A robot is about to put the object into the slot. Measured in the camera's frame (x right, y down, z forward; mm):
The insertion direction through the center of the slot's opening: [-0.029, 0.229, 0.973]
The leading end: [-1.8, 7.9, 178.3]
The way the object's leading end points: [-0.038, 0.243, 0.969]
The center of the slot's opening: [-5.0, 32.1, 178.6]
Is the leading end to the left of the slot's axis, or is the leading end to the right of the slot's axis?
Right

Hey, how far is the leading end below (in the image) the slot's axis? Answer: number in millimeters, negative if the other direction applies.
-23.5

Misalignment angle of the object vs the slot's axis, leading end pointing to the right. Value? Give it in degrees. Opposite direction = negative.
0

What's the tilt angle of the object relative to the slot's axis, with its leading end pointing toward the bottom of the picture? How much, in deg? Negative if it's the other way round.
1
